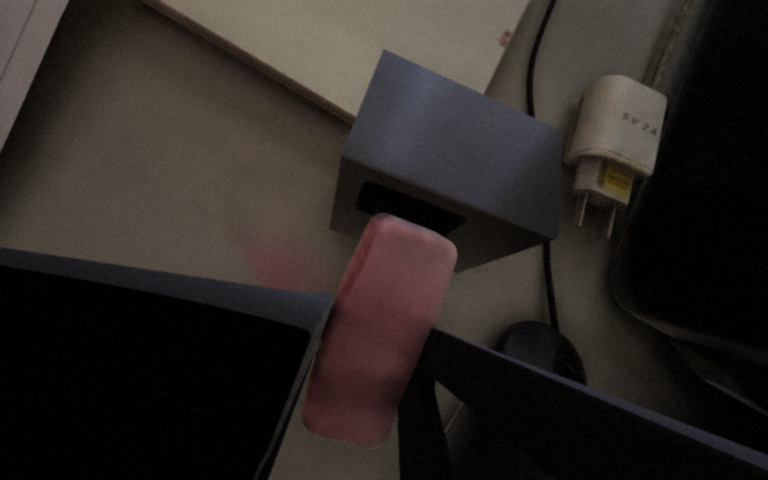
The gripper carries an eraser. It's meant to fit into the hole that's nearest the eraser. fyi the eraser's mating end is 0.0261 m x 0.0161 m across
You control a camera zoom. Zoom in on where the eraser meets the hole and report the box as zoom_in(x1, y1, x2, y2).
zoom_in(160, 20, 610, 470)
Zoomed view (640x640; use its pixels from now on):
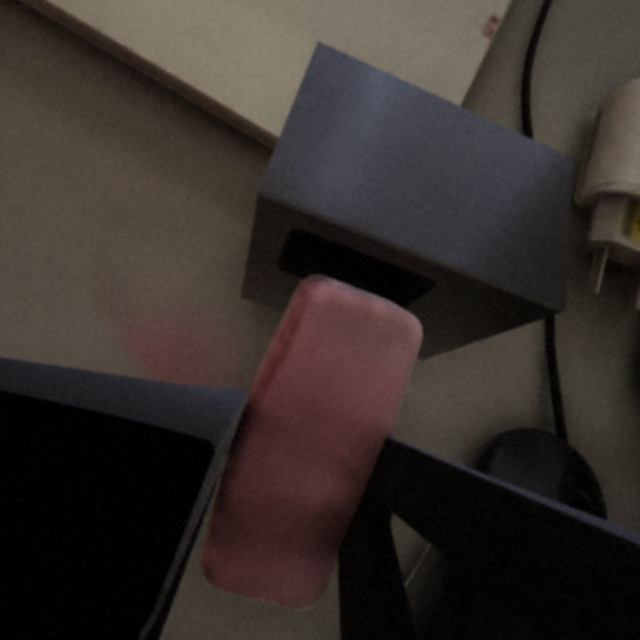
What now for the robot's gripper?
Tilt the eraser's back end 6.2 deg right and 28.6 deg to the near side, pivoting on its leading end. Shift the eraser 3 mm left and 5 mm to the far side. Then push it straight in.
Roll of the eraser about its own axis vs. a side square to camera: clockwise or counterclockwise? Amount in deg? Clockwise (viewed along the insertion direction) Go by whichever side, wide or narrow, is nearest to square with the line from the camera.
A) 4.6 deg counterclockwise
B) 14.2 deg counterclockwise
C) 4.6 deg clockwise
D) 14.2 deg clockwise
D
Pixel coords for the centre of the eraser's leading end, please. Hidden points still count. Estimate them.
[362, 291]
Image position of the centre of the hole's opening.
[351, 275]
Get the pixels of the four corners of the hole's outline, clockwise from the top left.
[290, 225], [441, 282], [396, 312], [275, 268]
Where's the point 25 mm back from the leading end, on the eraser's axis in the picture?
[315, 413]
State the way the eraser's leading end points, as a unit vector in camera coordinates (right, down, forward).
[0.34, -0.93, -0.15]
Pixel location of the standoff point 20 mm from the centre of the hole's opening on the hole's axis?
[324, 372]
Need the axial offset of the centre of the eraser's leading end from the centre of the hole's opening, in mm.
5
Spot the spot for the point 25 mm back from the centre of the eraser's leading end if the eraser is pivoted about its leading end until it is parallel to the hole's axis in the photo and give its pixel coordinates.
[327, 430]
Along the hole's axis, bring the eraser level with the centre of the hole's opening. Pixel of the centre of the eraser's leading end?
[368, 268]
